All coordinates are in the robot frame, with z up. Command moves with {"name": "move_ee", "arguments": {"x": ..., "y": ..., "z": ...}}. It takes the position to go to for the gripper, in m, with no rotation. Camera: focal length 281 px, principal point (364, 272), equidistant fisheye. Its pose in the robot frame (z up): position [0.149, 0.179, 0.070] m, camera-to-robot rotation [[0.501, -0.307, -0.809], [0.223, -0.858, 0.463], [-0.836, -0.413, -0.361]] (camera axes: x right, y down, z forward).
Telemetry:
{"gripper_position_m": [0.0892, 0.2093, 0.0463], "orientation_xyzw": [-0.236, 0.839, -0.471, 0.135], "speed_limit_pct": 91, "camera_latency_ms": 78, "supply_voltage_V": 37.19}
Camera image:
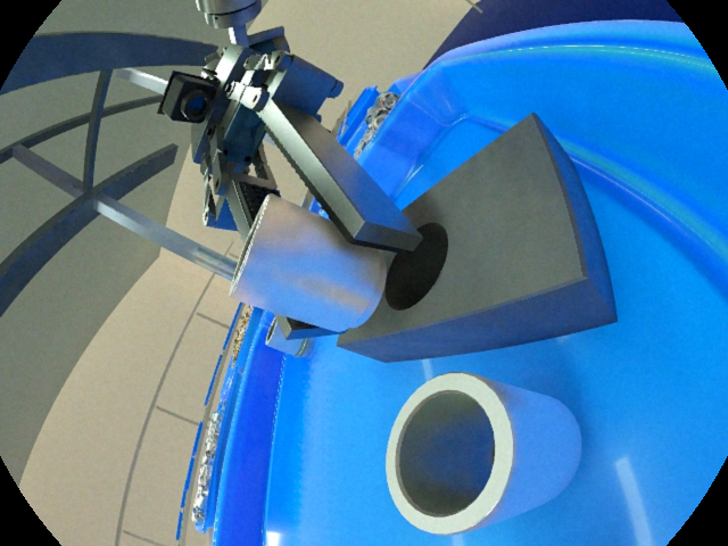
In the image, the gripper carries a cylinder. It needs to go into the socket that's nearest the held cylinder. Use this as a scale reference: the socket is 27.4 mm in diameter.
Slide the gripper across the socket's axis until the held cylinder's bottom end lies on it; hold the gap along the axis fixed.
{"name": "move_ee", "arguments": {"x": 0.0936, "y": 0.2208, "z": 0.0463}}
